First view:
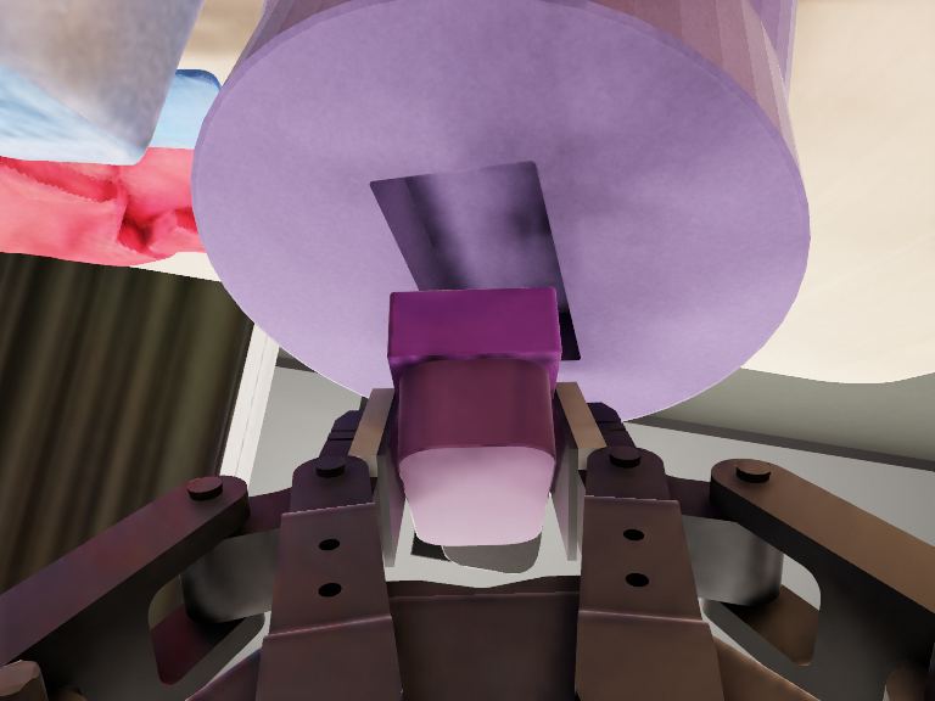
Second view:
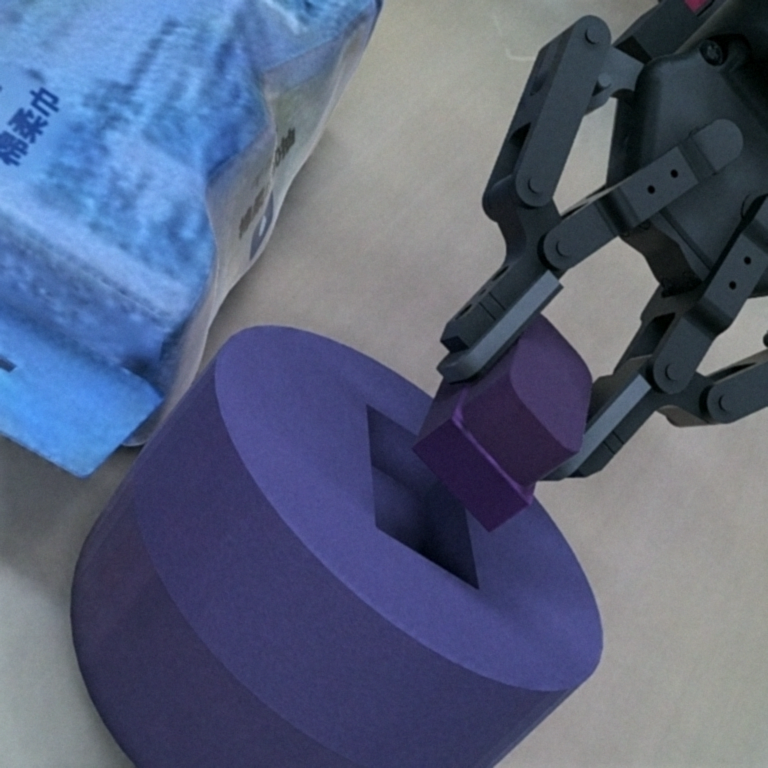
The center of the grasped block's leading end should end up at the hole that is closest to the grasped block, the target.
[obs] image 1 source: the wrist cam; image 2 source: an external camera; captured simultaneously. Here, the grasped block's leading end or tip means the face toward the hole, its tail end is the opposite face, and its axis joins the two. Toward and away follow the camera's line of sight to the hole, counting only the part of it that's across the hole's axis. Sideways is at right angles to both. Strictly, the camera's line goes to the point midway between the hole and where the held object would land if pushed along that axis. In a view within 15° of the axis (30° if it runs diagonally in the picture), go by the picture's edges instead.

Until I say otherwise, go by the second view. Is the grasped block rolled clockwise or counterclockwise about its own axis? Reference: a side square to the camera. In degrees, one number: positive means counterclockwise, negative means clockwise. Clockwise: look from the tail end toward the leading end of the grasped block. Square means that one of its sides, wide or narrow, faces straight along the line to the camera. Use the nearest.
15

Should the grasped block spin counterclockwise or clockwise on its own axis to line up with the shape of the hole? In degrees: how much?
14° counterclockwise

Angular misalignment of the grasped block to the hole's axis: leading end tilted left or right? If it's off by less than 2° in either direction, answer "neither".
left

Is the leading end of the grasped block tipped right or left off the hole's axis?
left

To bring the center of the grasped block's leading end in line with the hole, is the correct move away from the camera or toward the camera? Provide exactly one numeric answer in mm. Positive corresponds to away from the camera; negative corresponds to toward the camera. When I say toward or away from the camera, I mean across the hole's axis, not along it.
4

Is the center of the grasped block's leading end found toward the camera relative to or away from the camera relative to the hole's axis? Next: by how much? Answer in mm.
4 mm toward

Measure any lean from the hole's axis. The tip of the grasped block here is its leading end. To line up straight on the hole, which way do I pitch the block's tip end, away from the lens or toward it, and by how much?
Toward the lens, 4°

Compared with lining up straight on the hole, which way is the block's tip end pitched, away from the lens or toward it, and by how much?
Away from the lens, 4°

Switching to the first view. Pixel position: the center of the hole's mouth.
(486,281)

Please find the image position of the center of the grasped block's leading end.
(473,368)

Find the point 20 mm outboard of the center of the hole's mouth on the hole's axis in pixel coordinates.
(476,346)

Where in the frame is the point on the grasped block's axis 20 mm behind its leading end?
(476,450)

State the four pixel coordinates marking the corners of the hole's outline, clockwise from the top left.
(367,181), (534,160), (581,360), (453,365)

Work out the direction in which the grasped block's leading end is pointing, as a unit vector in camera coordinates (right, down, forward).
[-0.02, -0.86, 0.51]

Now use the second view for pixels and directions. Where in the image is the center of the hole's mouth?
(419,491)

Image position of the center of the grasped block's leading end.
(468,440)

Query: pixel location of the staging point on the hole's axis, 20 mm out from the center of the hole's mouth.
(462,444)

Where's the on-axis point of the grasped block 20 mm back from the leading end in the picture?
(521,401)

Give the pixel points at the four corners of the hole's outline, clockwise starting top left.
(366,403), (456,461), (479,591), (374,527)

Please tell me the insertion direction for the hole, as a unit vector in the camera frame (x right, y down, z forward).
[-0.61, 0.71, 0.36]

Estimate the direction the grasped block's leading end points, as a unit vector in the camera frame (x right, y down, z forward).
[-0.71, 0.57, 0.42]

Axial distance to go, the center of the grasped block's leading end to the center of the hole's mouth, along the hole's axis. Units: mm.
23 mm

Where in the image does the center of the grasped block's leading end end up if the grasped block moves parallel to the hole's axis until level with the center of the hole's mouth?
(417,496)

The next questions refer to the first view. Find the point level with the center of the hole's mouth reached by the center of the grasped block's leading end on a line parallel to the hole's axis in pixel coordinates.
(486,291)

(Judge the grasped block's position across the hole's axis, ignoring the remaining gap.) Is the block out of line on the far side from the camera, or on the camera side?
On the far side from the camera, 4 mm.

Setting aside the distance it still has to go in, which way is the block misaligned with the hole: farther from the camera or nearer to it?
Farther
